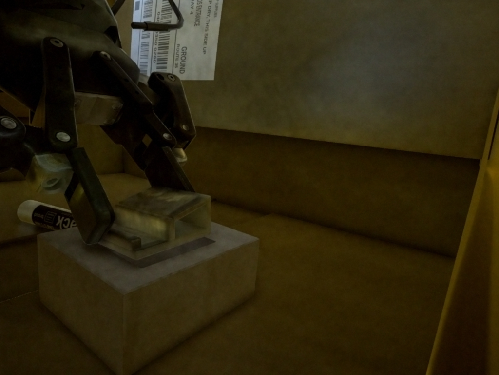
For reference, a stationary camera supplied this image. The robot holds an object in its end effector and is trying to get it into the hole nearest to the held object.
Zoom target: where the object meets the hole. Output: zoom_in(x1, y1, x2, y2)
zoom_in(20, 135, 260, 375)
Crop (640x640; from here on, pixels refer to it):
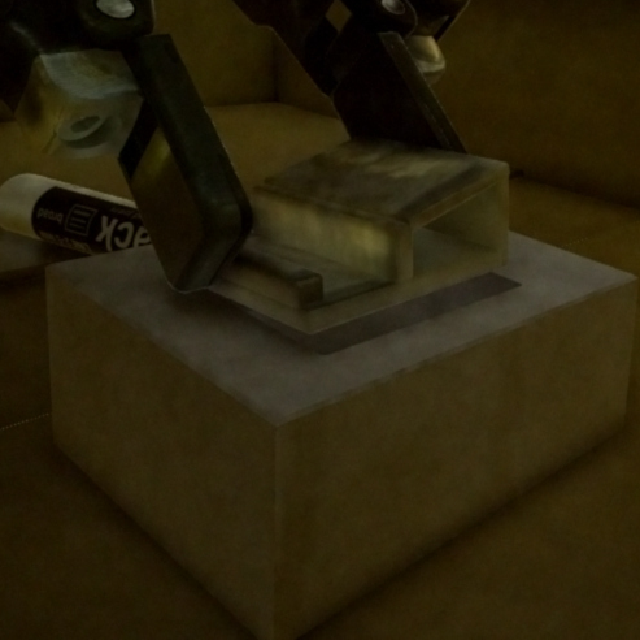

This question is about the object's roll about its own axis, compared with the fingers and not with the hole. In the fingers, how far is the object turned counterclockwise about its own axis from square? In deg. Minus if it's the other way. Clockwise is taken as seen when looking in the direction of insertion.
0

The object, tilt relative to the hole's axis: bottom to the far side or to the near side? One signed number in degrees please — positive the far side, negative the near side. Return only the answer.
-3

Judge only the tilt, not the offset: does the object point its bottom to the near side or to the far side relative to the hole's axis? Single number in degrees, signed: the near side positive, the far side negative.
3

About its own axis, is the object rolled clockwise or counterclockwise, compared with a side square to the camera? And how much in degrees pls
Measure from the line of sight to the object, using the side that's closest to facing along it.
counterclockwise, 35 deg

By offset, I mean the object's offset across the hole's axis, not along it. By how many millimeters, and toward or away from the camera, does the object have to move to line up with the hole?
2 mm away from the camera.

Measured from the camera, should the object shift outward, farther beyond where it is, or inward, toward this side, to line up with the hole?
Outward

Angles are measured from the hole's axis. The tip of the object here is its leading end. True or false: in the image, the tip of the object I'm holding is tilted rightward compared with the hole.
True

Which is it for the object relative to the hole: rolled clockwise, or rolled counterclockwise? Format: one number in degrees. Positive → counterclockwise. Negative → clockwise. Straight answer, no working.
0
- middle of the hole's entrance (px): (354, 278)
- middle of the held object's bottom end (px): (342, 269)
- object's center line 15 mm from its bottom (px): (339, 188)
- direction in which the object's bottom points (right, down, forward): [-0.02, 0.98, 0.18]
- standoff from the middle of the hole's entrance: 2 mm
